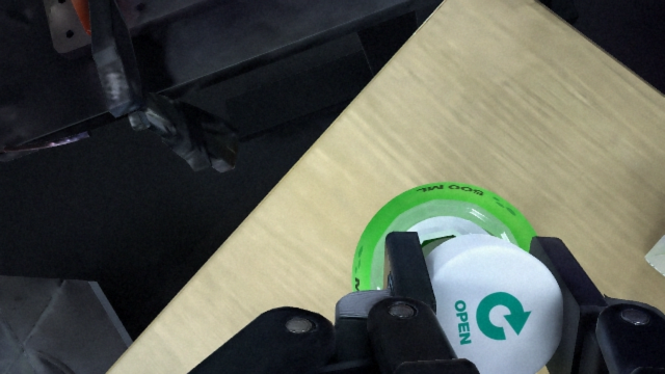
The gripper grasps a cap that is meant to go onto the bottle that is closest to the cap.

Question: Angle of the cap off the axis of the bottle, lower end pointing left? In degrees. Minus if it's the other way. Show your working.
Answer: Lower end at (475, 297)
20 mm back along its center line: (494, 315)
If it were straight, that would be at (476, 296)
The difference has a component of 16.7 px right
At about 5.01 px/mm, that's 16.7 / 5.01 = 3.3 mm
Its back end leans asin(3.3 / 20) = 9° that way, so its lower end points left
=> +9

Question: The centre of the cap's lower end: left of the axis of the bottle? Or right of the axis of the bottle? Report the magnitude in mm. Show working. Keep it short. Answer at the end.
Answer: Lower end at (475, 297), bottle at (445, 270)
Gap along the axis ≈ 13.6 mm
Pushed straight on, it lands at (474, 297)
Its miss has a component of 28.3 px right
Scale that way ≈ 4.02 px/mm
Offset = 28.3 / 4.02 = 7.0 mm
=> 7.0 mm right

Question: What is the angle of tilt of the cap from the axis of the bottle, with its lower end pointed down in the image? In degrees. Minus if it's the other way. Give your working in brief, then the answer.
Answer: Lower end at (475, 297)
20 mm back along its center line: (494, 315)
If it were straight, that would be at (476, 296)
The difference has a component of 19.5 px down in the image
At about 4.98 px/mm, that's 19.5 / 4.98 = 3.9 mm
Its back end leans asin(3.9 / 20) = 11° that way, so its lower end points up in the image
=> -11

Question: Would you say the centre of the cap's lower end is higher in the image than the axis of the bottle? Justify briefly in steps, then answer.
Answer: Lower end at (475, 297), bottle at (445, 270)
Gap along the axis ≈ 13.6 mm
Pushed straight on, it lands at (474, 297)
Its miss has a component of 26.9 px down in the image
Scale that way ≈ 4.0 px/mm
Offset = 26.9 / 4.0 = 6.7 mm
=> No

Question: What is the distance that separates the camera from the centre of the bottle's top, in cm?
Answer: 18.2 cm
